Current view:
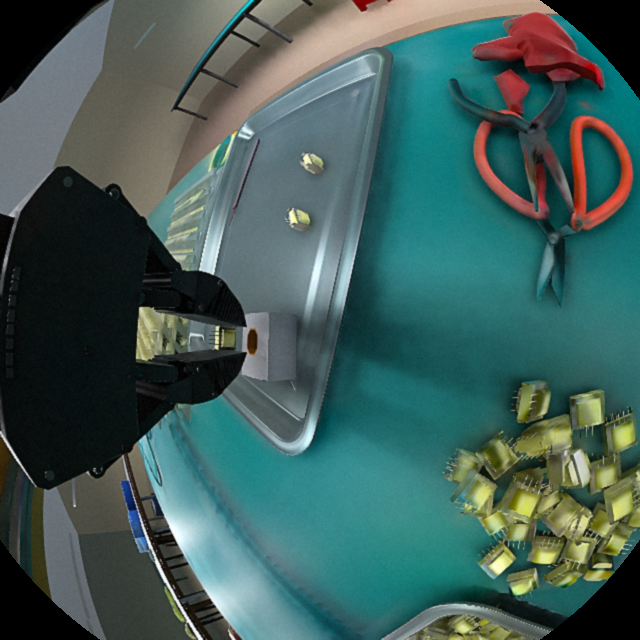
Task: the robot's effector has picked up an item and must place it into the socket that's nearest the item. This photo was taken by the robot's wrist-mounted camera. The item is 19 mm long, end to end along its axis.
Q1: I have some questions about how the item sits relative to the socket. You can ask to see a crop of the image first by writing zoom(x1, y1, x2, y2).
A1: zoom(190, 300, 290, 400)
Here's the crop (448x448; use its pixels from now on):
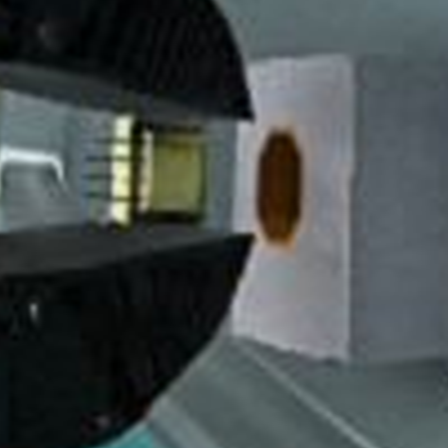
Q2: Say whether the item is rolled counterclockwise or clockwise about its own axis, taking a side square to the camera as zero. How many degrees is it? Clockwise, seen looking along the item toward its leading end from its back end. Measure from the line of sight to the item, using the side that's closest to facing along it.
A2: Clockwise, 0.1°
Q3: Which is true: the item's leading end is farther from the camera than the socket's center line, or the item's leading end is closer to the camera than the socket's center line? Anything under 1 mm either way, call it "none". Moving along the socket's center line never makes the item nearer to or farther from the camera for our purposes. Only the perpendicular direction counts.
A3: Closer
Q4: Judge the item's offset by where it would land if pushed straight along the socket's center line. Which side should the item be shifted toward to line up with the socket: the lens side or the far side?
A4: the far side
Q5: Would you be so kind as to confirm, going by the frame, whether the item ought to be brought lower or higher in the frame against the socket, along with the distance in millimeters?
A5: Lower, 1.7 mm
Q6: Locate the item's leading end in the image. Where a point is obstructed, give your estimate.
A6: (198,173)
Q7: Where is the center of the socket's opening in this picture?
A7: (278,186)
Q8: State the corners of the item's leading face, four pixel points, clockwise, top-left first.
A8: (191,121), (210,120), (205,227), (187,225)
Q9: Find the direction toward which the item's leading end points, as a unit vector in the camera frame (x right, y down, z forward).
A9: [0.68, 0.08, 0.72]
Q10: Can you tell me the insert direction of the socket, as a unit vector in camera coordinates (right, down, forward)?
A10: [0.70, 0.07, 0.71]
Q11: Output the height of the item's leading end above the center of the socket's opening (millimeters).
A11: 20.1 mm
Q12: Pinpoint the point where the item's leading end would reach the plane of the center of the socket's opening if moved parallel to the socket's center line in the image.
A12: (299,177)
